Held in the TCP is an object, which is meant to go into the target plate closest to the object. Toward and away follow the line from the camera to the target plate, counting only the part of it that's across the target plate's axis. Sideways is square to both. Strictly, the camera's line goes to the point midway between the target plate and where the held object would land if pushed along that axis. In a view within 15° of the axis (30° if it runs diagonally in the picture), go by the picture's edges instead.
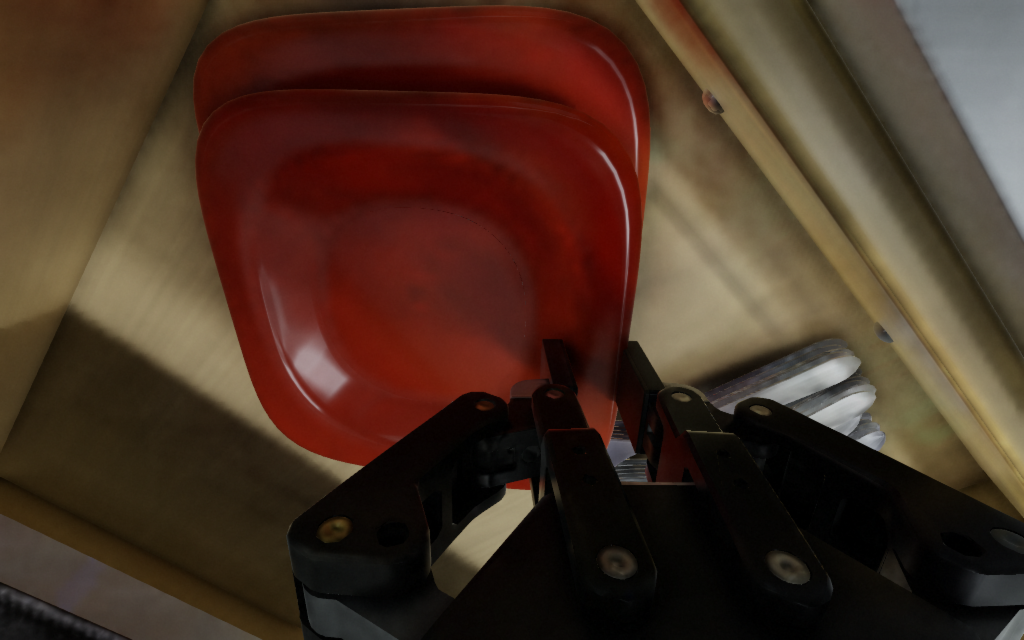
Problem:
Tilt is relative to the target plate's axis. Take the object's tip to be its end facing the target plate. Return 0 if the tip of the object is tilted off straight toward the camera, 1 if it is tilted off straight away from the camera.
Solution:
1

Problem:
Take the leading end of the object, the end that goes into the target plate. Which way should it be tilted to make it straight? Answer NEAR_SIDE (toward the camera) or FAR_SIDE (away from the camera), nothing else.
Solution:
NEAR_SIDE

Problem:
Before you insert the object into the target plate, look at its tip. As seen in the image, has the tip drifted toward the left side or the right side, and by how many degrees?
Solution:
The right side, 6 degrees

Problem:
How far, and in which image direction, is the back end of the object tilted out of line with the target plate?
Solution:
6° to the left

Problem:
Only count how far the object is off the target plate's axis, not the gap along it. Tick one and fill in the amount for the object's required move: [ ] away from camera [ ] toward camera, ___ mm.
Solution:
Toward camera, 13.8 mm

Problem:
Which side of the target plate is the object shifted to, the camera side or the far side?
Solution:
The far side, 13.8 mm.

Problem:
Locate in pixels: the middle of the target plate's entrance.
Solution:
(426, 257)

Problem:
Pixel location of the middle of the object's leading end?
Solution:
(425, 308)

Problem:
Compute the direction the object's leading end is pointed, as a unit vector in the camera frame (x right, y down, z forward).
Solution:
[0.19, -0.46, 0.87]

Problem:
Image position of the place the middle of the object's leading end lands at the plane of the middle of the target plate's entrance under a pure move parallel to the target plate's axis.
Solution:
(432, 295)

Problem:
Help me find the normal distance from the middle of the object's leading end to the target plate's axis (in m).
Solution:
0.0165 m
